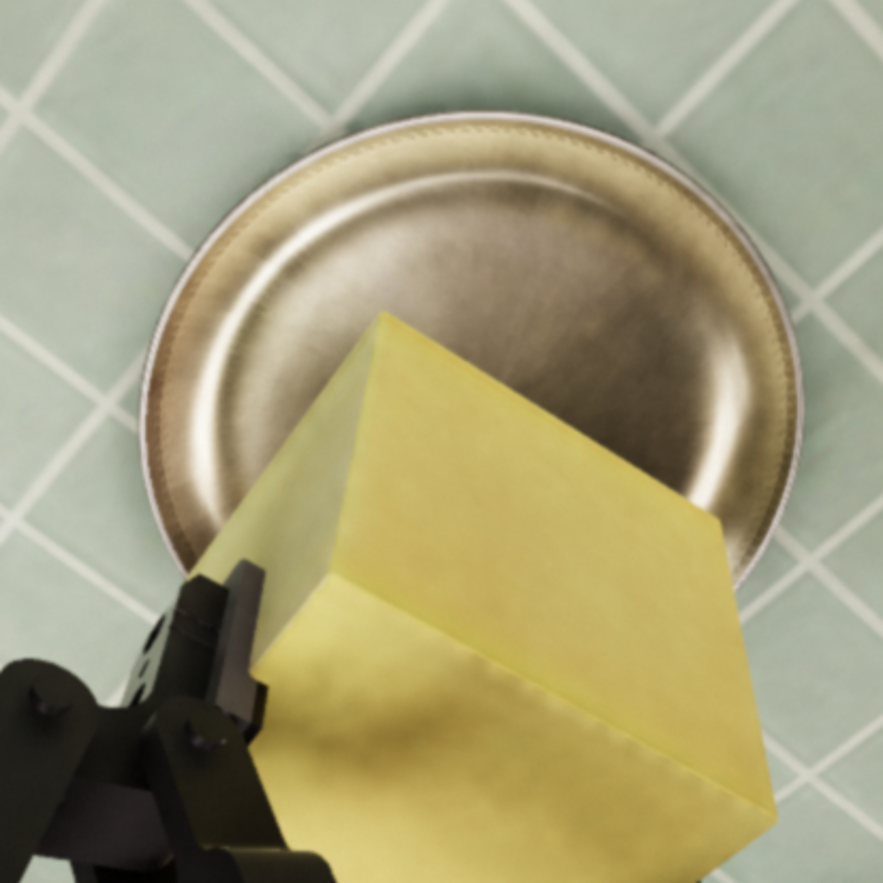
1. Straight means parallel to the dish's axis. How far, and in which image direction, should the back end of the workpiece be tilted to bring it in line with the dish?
5° to the right
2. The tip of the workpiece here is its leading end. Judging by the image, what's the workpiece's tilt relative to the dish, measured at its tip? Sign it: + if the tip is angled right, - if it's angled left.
5°
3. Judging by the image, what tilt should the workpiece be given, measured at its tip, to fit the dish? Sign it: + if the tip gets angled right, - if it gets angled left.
-5°
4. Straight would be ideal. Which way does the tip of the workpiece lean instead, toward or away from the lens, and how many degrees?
Toward the lens, 7°
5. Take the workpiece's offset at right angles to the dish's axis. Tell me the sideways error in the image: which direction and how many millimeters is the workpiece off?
Left, 6.6 mm
